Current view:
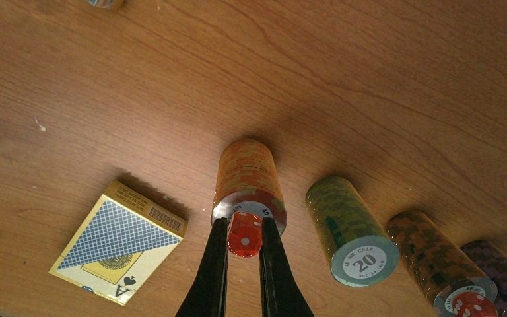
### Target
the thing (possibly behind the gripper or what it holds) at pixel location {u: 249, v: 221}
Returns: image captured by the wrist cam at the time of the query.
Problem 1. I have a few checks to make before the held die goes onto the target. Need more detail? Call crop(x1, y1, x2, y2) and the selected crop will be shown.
crop(170, 120, 340, 290)
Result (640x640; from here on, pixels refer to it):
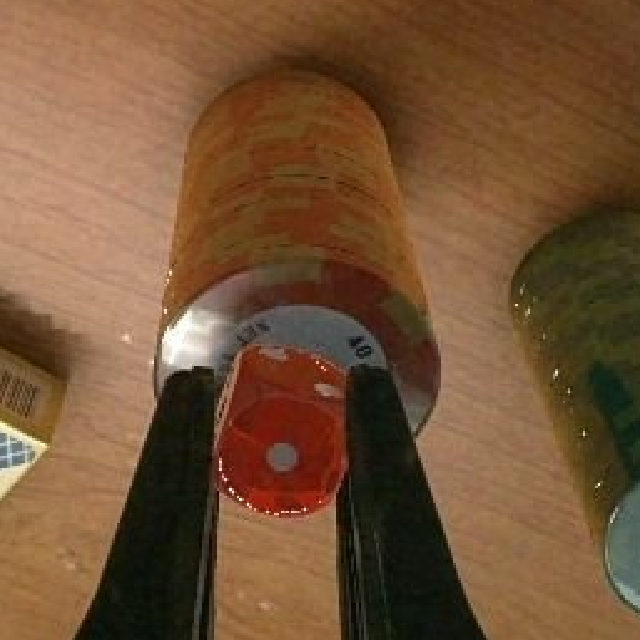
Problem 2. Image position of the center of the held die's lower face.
[280, 402]
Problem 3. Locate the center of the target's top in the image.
[298, 381]
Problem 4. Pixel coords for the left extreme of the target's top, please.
[152, 387]
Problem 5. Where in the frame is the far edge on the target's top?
[301, 492]
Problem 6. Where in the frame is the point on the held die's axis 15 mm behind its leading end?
[282, 453]
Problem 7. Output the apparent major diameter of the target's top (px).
288 px
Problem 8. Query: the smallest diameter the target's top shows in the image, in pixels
234 px
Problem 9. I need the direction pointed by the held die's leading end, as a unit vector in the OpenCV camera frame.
[-0.05, -0.18, 0.98]
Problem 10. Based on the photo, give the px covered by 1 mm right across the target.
7.3
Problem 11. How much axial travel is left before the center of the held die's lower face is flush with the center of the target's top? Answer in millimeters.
4.0 mm
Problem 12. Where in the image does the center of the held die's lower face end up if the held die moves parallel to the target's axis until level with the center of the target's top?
[279, 383]
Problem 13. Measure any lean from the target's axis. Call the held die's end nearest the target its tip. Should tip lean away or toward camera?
toward
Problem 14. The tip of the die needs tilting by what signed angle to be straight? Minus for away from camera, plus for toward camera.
+15°
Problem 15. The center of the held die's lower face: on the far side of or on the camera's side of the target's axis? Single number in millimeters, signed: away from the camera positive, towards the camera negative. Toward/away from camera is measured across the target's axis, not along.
0.1
